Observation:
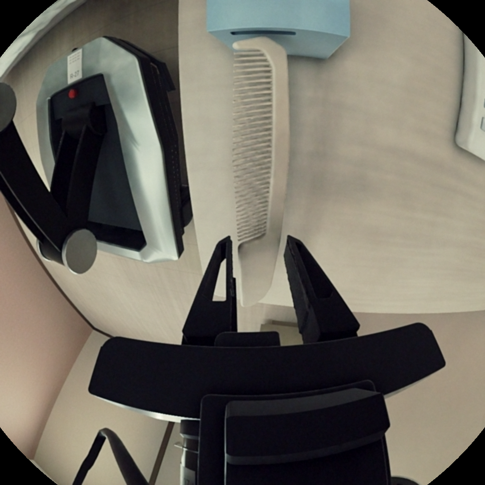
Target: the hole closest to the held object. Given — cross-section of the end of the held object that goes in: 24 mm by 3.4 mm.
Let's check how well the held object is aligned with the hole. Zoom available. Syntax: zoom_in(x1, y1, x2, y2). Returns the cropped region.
zoom_in(160, 10, 410, 260)
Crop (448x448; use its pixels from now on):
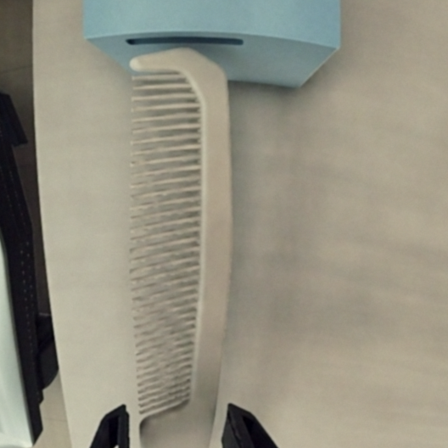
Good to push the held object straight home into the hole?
Not yet. Turn the held object 32° counterclockwise, as seen from its rear end. Then push it straight in.
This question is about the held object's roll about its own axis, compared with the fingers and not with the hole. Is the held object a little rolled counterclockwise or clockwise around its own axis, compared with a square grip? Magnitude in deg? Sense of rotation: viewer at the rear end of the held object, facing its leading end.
clockwise, 20°
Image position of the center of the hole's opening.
(184, 40)
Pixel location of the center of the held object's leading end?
(183, 48)
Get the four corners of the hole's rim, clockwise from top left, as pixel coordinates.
(123, 39), (243, 39), (243, 45), (129, 45)
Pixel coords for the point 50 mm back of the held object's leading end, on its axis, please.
(179, 246)
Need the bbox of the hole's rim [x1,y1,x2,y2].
[123, 39, 243, 45]
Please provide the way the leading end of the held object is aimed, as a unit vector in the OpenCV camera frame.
[0.00, -0.77, -0.63]
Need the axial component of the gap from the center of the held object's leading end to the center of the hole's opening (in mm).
2.3 mm
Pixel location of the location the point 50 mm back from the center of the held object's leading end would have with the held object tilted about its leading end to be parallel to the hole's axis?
(180, 247)
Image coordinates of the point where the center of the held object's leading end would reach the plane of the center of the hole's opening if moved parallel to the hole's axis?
(183, 39)
